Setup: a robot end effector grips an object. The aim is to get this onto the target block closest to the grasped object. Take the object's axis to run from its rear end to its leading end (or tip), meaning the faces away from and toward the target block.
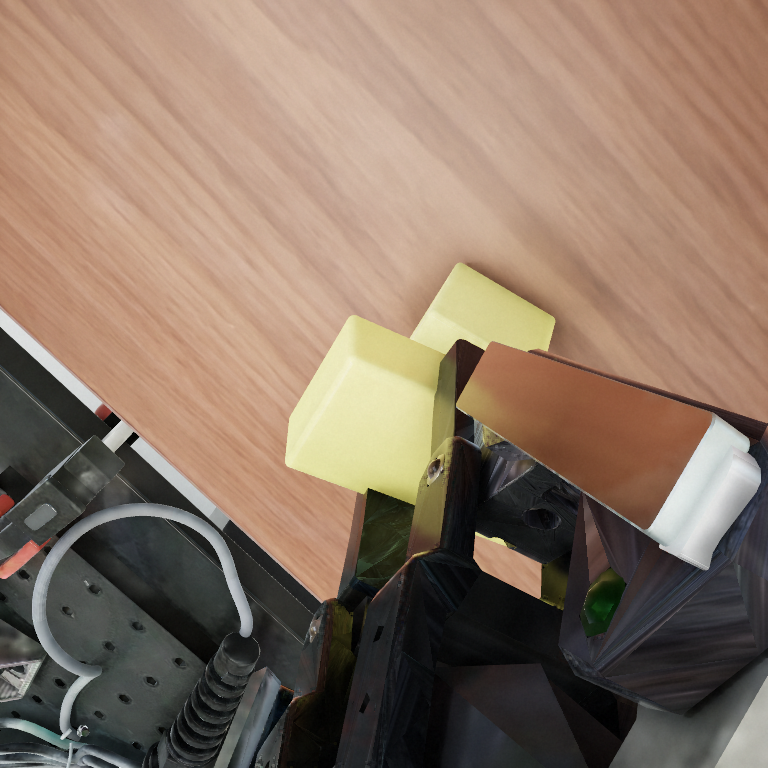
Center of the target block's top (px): (455, 387)
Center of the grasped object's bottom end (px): (448, 420)
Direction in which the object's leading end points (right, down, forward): [-0.04, -0.58, 0.81]
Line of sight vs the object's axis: 38.7 deg
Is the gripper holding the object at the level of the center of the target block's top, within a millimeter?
No
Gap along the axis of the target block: 20.1 mm
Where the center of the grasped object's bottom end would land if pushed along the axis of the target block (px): (467, 373)
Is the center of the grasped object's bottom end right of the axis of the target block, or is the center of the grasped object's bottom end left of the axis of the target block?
Right
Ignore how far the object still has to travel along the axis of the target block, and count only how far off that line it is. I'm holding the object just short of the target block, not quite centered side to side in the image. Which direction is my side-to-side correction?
Leftward.
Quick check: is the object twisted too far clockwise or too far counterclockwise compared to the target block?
clockwise
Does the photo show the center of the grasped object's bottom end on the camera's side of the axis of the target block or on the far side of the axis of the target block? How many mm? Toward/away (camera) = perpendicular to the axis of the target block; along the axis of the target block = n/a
Camera's side, 5.0 mm
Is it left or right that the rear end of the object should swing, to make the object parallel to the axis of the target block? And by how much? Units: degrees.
Left, 19.1 deg
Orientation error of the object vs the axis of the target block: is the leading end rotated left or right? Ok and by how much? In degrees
Left, 19.1 deg
